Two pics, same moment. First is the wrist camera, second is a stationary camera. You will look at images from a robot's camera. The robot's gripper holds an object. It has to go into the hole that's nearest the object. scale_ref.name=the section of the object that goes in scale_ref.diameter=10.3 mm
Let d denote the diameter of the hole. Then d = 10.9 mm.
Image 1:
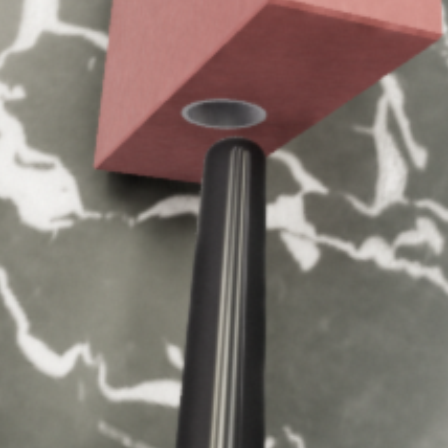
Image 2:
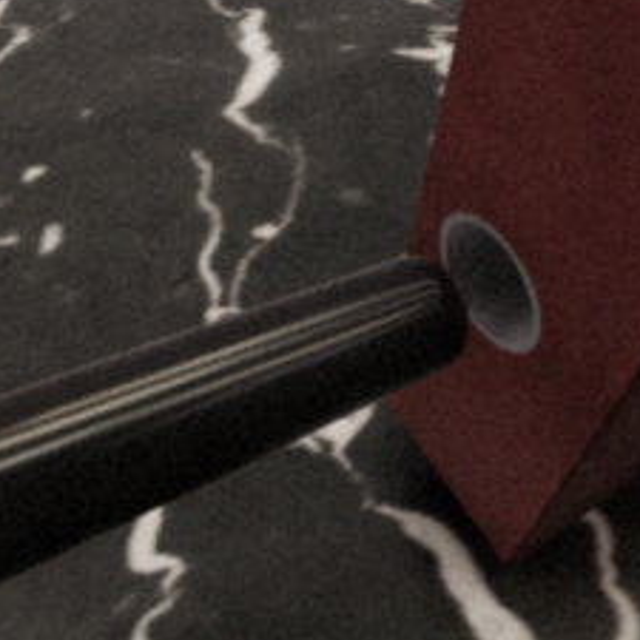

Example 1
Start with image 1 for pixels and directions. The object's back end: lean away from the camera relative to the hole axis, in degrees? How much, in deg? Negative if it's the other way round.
-7

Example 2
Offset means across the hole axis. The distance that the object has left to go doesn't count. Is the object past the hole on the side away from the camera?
No

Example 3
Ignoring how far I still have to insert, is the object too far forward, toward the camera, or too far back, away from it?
It's too far forward.

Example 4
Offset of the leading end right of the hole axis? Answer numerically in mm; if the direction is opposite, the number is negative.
2.0

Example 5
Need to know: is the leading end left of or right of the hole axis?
Right
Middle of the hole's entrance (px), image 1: (224, 114)
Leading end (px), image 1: (236, 140)
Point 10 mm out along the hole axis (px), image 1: (220, 180)
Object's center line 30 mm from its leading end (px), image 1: (226, 354)
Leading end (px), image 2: (454, 299)
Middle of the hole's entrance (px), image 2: (487, 283)
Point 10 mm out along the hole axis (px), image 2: (386, 338)
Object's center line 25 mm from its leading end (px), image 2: (149, 426)
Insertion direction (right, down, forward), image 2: [0.84, -0.41, 0.36]
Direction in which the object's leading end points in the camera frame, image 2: [0.85, -0.30, 0.43]
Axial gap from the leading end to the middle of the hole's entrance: 4.7 mm
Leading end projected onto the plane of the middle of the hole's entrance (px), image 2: (502, 273)
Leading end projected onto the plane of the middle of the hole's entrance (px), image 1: (237, 109)

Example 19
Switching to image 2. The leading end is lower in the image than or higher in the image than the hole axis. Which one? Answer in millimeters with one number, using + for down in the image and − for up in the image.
-0.1
